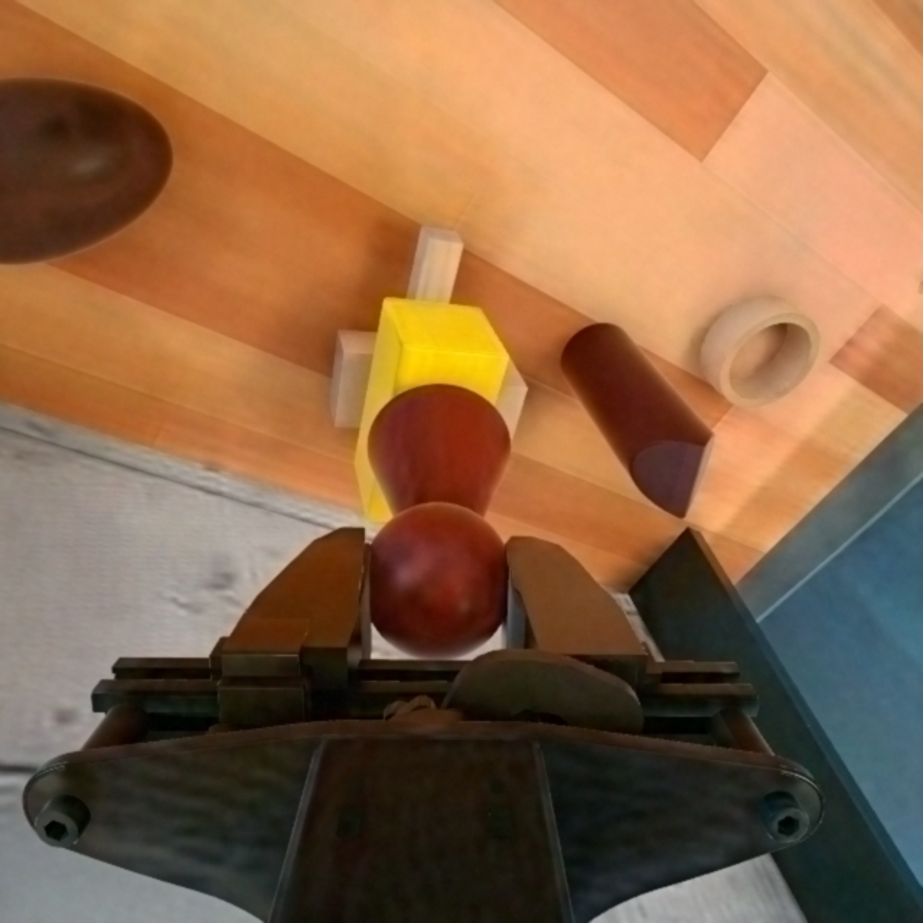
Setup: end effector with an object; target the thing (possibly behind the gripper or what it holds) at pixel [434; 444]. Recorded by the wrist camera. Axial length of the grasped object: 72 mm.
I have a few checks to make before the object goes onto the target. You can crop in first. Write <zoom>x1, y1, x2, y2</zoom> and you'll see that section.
<zoom>130, 250, 680, 800</zoom>
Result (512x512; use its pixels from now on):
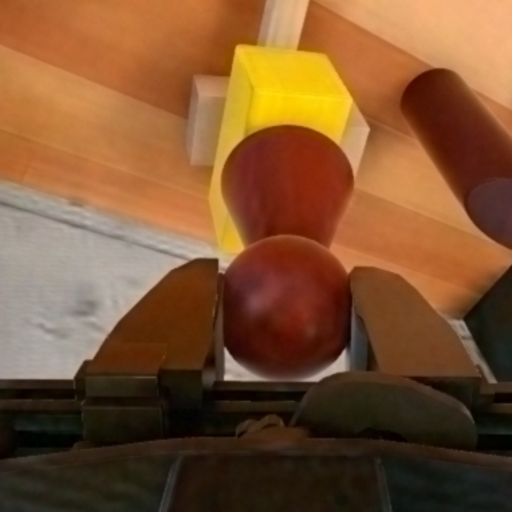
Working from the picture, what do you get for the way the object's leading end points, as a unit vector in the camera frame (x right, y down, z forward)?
[-0.02, -0.51, 0.86]
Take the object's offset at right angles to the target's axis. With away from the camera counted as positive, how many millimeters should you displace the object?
2.7 mm
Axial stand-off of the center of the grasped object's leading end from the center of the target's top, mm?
5.5 mm
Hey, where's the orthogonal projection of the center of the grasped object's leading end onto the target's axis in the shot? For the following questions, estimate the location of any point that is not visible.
(287,192)
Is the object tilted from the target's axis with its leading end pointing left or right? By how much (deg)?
right, 10°
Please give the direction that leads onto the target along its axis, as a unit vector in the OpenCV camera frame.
[-0.24, -0.60, 0.77]
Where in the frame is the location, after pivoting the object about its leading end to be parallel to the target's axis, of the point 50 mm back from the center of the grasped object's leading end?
(332,308)
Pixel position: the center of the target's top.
(283,181)
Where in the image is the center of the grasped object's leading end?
(287,184)
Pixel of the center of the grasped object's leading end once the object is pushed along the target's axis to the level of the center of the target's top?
(283,173)
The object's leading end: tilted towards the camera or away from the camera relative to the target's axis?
away
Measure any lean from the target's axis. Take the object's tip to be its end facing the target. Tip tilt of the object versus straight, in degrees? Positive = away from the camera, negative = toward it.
+11°
